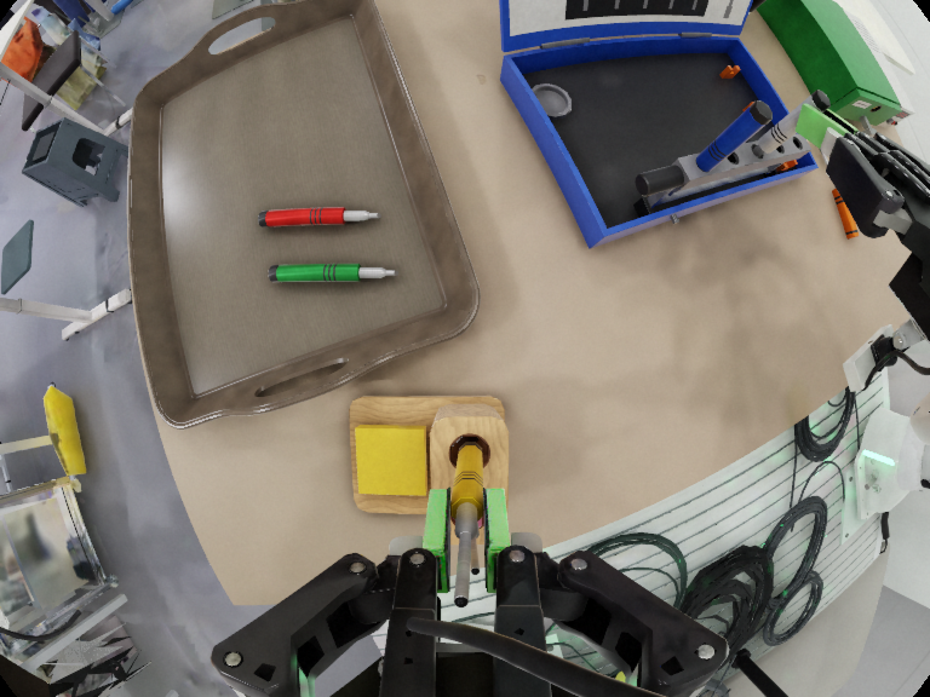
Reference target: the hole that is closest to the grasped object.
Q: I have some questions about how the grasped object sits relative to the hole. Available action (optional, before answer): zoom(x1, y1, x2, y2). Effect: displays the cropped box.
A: zoom(380, 400, 510, 530)
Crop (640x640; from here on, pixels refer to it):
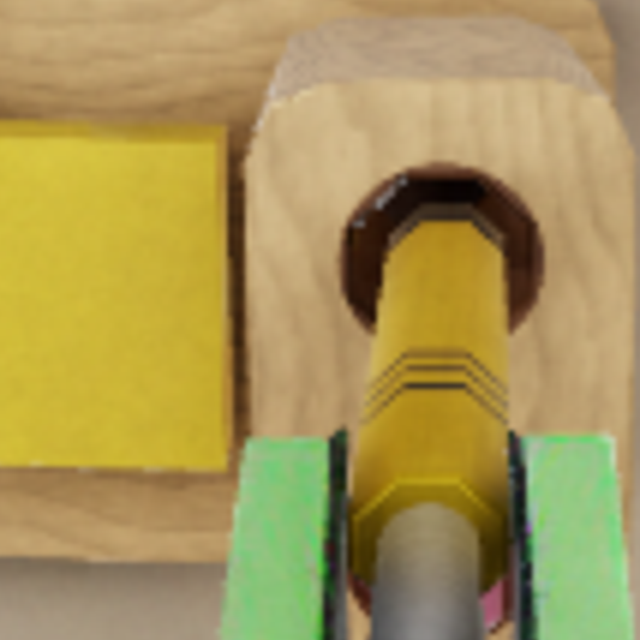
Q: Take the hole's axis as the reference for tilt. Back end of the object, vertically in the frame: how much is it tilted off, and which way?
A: 4.4°, down
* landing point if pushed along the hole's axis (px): [445, 247]
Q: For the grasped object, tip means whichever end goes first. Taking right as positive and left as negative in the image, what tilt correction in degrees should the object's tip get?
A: -3.2°
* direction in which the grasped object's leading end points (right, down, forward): [0.03, -0.06, 1.00]
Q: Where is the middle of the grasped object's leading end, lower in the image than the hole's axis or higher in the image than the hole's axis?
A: higher
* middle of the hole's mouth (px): [441, 263]
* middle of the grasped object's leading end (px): [446, 254]
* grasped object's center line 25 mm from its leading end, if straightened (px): [456, 312]
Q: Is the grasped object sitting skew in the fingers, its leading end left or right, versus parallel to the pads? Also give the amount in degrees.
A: 1.3° right
